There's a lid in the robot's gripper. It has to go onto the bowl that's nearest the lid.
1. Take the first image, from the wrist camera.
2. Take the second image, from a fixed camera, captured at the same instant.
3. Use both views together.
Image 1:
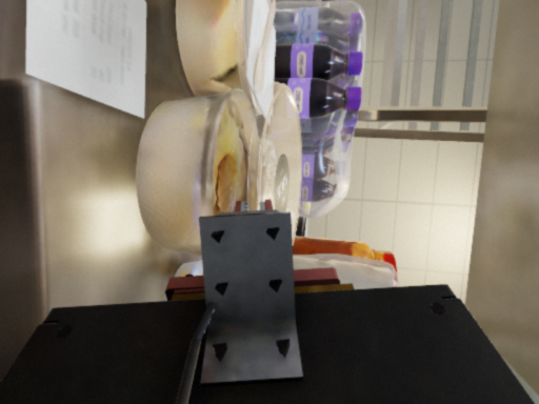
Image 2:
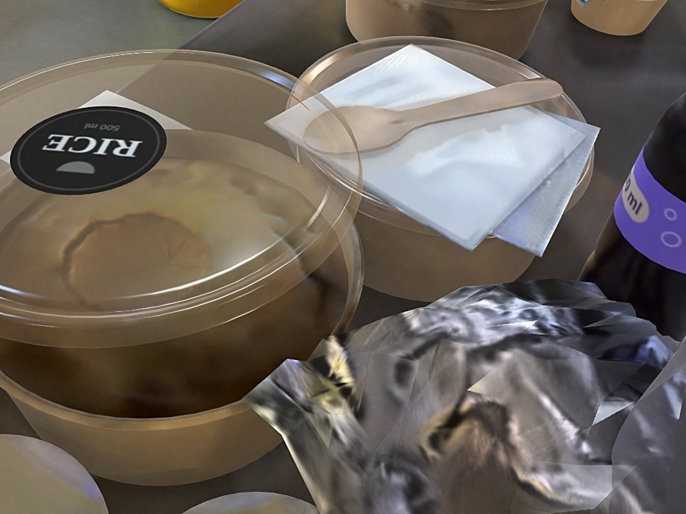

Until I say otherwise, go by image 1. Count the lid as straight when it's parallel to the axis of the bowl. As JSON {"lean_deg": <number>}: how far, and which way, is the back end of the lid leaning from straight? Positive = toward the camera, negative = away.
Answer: {"lean_deg": 5}
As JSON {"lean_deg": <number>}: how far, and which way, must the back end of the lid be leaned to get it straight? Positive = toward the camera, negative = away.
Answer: {"lean_deg": -5}
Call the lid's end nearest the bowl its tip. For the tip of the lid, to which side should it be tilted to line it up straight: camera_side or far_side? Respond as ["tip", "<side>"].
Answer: ["tip", "camera_side"]
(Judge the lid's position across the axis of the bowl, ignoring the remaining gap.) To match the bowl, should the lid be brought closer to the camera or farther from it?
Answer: Farther
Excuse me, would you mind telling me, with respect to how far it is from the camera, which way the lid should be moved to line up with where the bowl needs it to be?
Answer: Farther from the camera
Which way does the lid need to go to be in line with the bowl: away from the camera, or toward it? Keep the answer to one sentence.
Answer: It needs to go away from the camera.
